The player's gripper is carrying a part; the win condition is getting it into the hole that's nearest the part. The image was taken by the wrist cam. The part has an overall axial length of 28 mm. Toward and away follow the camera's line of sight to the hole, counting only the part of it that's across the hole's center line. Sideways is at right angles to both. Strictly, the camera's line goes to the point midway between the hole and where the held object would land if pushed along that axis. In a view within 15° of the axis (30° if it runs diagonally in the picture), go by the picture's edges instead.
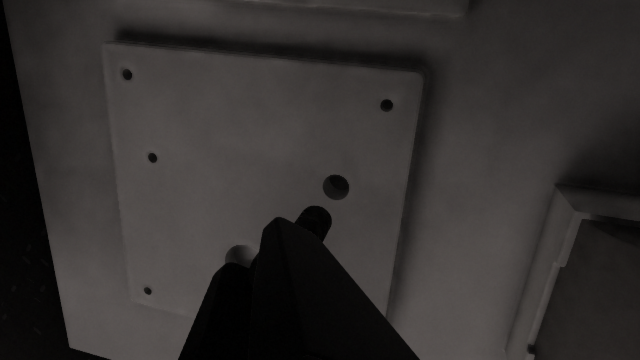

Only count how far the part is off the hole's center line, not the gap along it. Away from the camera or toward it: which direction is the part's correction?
Away from the camera.

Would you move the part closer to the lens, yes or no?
No

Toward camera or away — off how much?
4 mm toward the camera.
